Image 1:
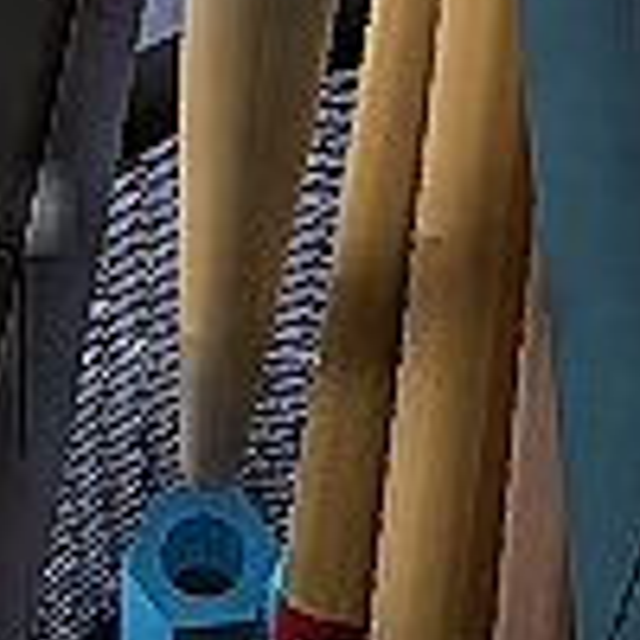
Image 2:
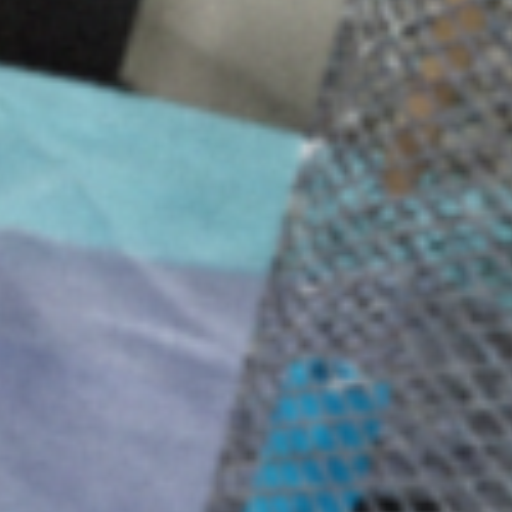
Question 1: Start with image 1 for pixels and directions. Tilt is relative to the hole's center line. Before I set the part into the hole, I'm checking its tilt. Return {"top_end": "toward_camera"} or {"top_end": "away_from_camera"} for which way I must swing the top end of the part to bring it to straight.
{"top_end": "away_from_camera"}
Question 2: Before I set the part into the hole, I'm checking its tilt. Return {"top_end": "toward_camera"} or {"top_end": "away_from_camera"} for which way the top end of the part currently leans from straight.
{"top_end": "toward_camera"}
